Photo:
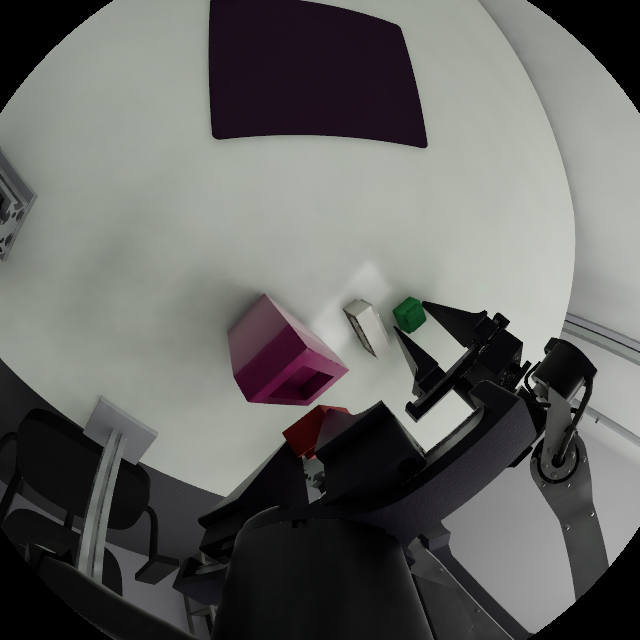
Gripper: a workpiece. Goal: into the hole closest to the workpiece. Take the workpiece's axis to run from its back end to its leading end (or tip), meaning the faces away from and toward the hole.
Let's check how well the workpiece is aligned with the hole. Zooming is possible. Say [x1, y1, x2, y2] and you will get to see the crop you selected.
[230, 300, 390, 460]
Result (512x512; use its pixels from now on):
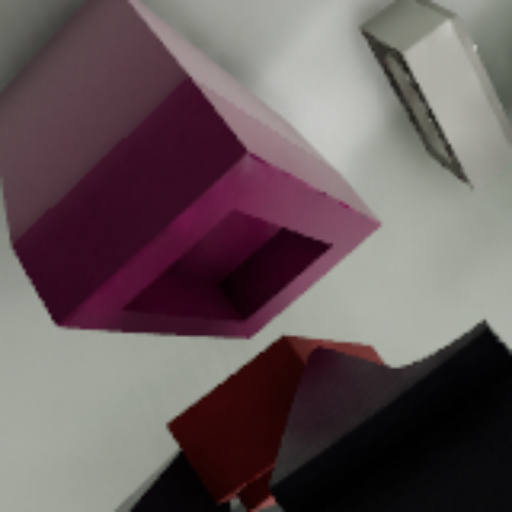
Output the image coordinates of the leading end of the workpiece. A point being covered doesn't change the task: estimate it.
(281, 381)
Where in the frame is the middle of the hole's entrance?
(239, 274)
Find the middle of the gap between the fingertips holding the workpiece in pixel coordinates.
(266, 411)
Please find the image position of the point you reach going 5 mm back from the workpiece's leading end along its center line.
(293, 398)
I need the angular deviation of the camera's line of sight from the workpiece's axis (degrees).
78°
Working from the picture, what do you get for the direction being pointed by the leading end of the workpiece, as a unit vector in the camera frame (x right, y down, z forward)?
[-0.55, -0.67, 0.49]
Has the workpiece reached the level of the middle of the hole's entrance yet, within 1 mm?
no
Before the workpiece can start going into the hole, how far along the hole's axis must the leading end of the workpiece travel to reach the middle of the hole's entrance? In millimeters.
28 mm
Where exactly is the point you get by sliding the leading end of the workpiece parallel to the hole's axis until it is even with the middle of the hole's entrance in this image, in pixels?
(214, 289)
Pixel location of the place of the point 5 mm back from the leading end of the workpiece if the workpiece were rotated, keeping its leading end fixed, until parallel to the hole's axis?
(294, 398)
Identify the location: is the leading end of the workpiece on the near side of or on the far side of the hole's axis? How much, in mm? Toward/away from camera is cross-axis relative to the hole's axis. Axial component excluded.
Can't tell exactly from this view: probably between 7 mm to the near side and 4 mm to the far side. I'd look again from closer, or from another side.
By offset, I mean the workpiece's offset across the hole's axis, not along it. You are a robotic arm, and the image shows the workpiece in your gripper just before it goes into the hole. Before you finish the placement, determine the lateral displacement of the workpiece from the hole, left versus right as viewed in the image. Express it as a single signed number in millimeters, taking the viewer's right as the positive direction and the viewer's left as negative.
-7 mm
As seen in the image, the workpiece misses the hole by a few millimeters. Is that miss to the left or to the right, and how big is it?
To the left, 7 mm
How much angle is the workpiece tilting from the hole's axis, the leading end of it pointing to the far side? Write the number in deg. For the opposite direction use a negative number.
+1
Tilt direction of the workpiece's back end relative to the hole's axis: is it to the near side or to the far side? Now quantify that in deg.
near side, 1°
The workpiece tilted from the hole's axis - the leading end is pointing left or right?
right
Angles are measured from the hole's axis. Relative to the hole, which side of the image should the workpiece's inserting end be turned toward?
Left
